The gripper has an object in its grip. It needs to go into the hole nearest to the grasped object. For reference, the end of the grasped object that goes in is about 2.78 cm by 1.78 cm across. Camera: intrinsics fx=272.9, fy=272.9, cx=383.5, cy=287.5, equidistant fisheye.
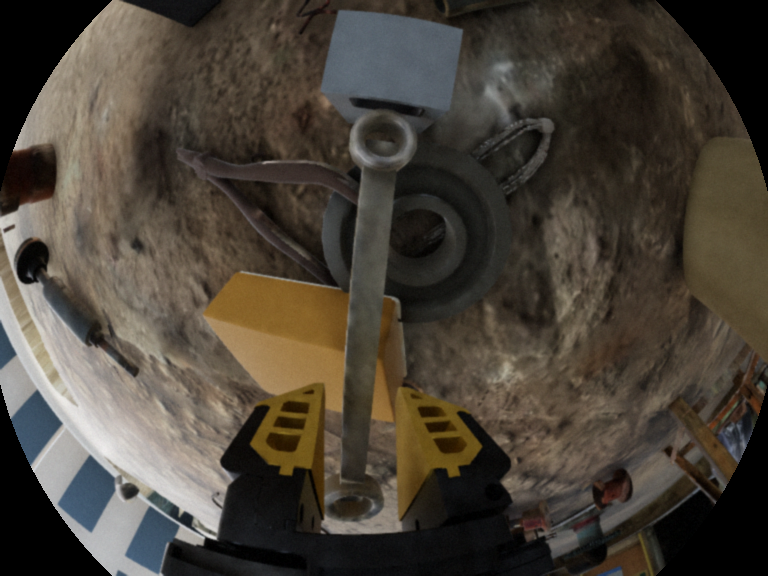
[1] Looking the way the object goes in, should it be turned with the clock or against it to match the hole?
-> Against it
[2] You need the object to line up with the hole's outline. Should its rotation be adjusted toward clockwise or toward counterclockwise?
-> It should be adjusted toward counterclockwise.
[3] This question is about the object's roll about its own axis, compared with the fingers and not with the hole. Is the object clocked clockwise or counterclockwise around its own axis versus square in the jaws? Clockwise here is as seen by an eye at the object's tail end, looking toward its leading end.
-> clockwise
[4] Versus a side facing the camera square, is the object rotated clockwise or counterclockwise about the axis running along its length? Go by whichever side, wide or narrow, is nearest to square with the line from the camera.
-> clockwise
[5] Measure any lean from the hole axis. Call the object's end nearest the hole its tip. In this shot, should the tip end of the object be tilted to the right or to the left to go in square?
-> It should be tilted to the right.
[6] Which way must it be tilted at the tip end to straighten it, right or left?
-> right
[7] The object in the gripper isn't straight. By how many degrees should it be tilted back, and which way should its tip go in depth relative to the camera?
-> 17°, tip toward the camera
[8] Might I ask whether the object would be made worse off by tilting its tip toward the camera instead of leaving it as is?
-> No
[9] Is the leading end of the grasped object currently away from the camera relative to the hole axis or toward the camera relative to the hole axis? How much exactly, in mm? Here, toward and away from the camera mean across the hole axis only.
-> Unclear from this view: probably between 10.0 mm toward and 1.0 mm away. A closer look or another angle would help.
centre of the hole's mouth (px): (387, 107)
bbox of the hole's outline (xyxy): [351, 97, 423, 116]
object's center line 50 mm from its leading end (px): (374, 224)
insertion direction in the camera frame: [0.16, -0.89, -0.43]
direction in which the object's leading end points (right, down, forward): [0.08, -0.99, -0.15]
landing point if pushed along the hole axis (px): (386, 105)
